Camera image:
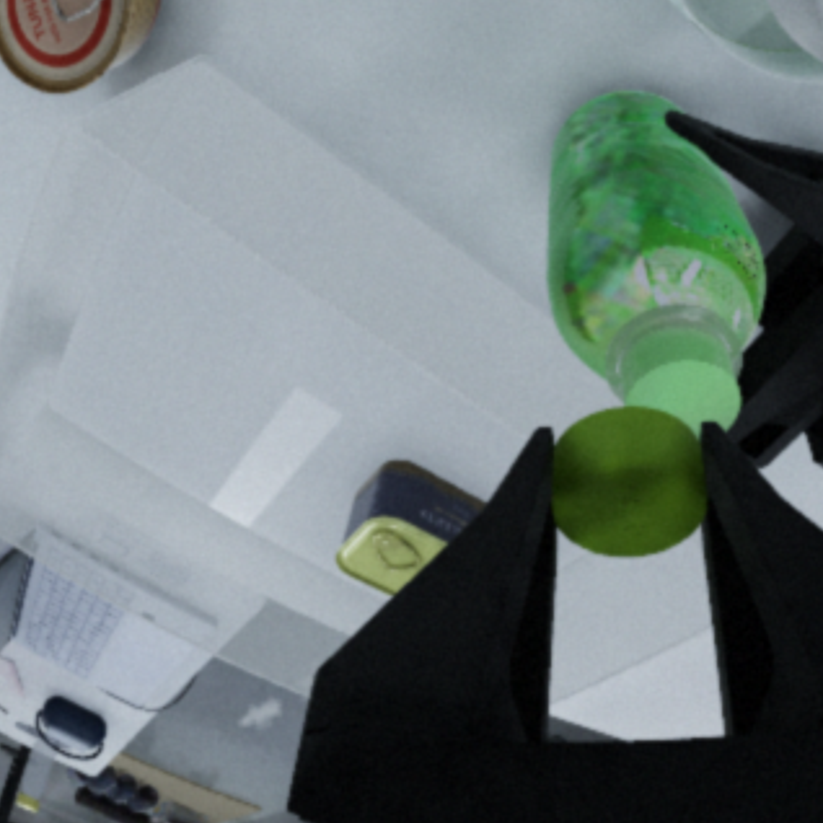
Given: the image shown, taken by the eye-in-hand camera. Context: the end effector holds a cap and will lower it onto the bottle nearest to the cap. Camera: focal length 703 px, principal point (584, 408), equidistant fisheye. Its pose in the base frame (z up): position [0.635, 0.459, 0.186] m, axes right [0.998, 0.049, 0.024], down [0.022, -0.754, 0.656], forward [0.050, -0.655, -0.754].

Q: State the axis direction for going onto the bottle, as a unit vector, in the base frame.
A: [0.00, 0.00, -1.00]
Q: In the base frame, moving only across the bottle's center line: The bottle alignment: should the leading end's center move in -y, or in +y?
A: +y
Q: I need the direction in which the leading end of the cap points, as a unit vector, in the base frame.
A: [0.01, 0.02, -1.00]
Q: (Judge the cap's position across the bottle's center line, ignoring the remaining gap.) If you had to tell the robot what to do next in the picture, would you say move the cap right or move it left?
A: I'd say move it right.
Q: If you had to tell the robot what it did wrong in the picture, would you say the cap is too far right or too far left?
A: I'd say it's too far left.
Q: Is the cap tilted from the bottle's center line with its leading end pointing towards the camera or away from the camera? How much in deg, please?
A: 1° towards
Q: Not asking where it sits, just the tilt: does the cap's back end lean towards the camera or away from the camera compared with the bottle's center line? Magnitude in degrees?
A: 1° away
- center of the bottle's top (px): (683, 407)
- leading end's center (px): (627, 462)
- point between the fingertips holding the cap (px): (627, 447)
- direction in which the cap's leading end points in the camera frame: [-0.01, -0.67, 0.74]
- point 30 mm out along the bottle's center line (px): (703, 512)
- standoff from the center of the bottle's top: 1.5 cm
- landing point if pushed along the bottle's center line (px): (622, 411)
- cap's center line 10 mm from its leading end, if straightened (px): (630, 499)
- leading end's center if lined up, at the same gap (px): (693, 458)
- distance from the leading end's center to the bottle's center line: 1.3 cm
